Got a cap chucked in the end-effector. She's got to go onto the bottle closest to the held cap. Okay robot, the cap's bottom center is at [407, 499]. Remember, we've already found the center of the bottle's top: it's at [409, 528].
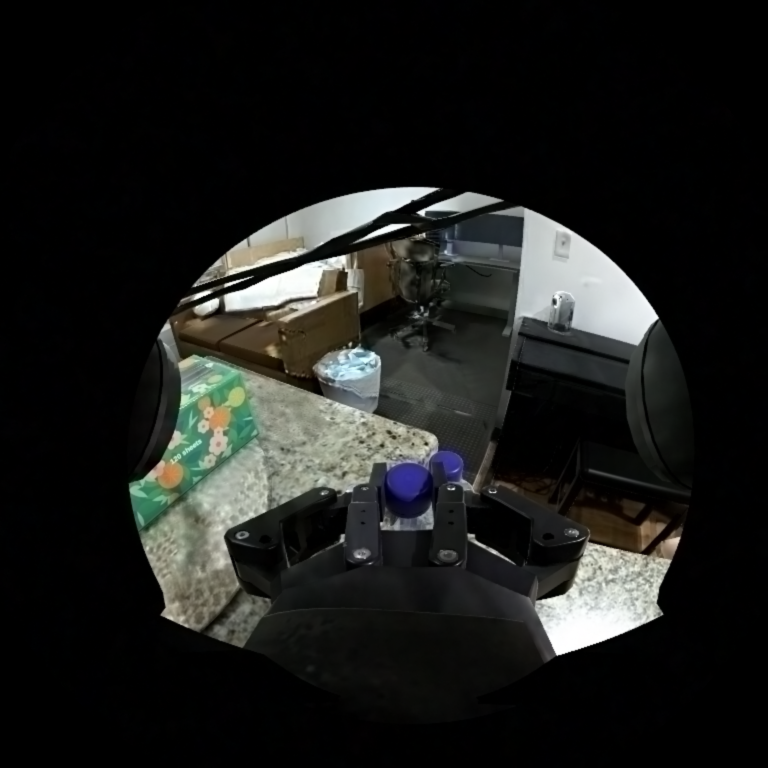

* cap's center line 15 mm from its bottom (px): [408, 484]
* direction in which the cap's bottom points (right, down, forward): [0.02, 0.86, 0.52]
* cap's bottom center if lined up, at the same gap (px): [411, 503]
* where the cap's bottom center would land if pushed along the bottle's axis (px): [406, 525]
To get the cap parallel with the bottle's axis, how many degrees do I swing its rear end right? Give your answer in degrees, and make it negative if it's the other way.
0
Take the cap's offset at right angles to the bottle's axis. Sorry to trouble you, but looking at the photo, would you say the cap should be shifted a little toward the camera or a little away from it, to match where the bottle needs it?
toward
